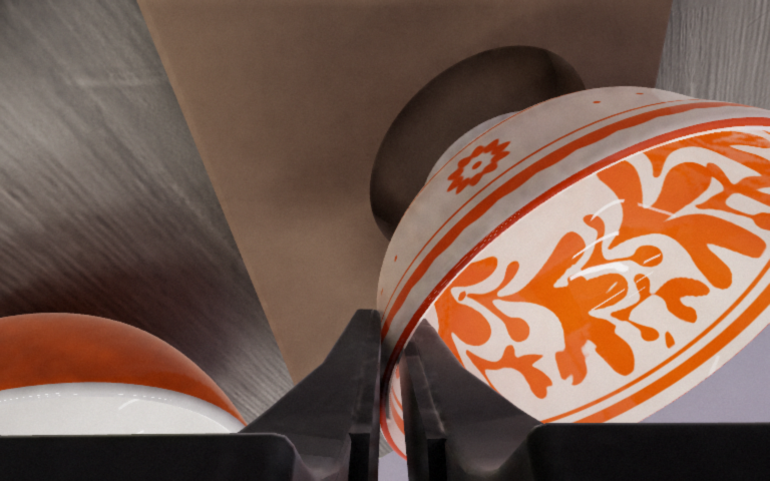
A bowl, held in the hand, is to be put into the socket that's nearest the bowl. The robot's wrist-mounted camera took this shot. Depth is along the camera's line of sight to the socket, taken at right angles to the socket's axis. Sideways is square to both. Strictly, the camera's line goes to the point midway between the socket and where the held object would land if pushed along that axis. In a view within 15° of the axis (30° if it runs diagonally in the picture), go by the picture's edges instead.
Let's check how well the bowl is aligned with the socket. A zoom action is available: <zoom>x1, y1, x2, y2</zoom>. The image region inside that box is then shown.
<zoom>270, 0, 750, 480</zoom>
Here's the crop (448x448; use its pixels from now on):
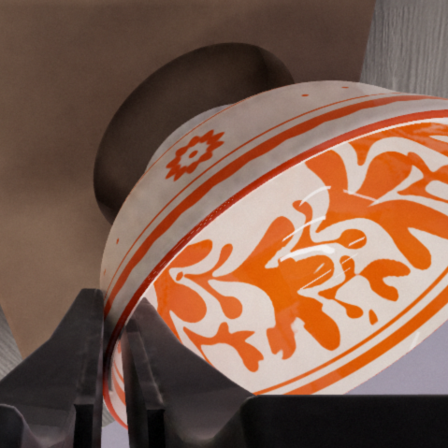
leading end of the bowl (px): (213, 172)
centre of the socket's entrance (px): (199, 153)
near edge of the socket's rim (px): (137, 86)
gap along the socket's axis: 3.6 mm
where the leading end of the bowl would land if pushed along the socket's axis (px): (207, 165)
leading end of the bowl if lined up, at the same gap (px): (205, 159)
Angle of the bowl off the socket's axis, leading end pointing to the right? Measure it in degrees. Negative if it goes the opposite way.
4
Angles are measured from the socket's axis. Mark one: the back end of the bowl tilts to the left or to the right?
left
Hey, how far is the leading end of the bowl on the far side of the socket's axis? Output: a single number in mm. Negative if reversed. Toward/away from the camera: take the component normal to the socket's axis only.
6.7
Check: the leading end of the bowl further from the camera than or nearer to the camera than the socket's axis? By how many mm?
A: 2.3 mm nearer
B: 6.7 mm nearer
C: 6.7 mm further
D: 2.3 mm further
C
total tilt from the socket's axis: 4°
